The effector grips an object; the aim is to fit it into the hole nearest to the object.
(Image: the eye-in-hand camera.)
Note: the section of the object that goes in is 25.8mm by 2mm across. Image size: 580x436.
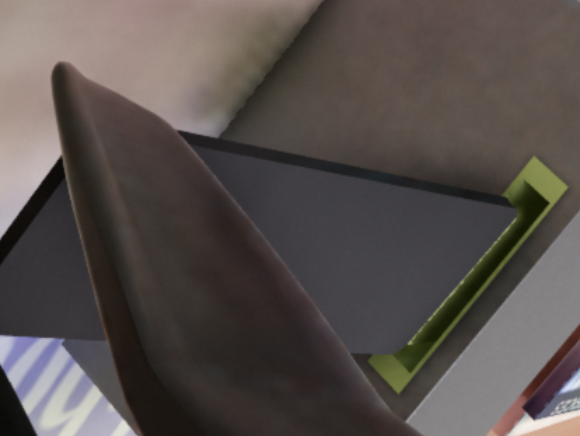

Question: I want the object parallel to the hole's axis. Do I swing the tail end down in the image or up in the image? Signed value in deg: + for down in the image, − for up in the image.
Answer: 4
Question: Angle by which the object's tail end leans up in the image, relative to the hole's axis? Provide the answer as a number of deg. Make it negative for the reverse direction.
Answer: 4
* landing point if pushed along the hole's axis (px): x=464, y=277
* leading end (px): x=456, y=277
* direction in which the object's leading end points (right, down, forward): [0.61, 0.19, 0.77]
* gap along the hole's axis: 2.7 mm
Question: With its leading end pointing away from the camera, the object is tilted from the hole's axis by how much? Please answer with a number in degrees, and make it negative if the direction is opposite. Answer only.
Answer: -13
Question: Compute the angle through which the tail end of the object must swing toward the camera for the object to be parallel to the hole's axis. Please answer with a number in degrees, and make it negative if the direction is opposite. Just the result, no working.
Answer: 13
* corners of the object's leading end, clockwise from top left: x=513, y=199, x=522, y=210, x=401, y=354, x=392, y=342
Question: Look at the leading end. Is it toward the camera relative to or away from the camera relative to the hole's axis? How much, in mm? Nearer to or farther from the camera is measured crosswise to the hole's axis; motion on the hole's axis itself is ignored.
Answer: away, 0.1 mm
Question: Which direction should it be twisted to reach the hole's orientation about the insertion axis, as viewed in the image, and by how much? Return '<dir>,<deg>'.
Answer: counterclockwise,4
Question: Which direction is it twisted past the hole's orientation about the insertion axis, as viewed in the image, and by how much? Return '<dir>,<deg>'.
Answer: clockwise,4
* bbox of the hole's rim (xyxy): [384, 177, 550, 373]
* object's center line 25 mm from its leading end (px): x=325, y=262
